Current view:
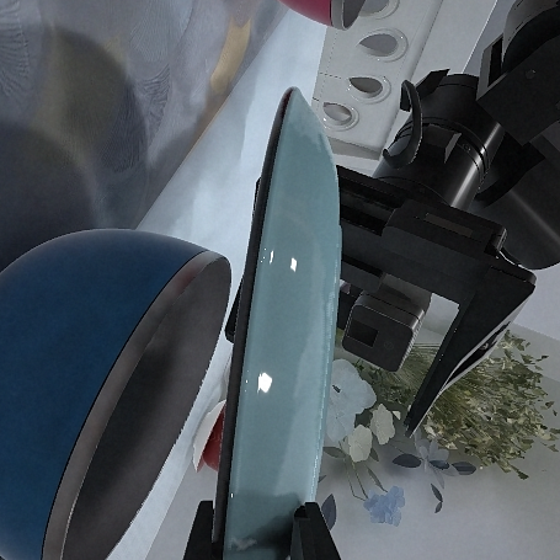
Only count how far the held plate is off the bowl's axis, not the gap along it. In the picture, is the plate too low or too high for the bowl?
It's too high in the picture.

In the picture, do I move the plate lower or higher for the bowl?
Move it lower in the picture.

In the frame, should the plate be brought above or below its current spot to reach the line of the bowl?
Below

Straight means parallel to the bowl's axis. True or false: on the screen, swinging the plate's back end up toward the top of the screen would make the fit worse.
True

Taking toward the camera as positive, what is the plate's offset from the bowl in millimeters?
12.0 mm

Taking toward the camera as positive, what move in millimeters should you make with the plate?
-12.0 mm
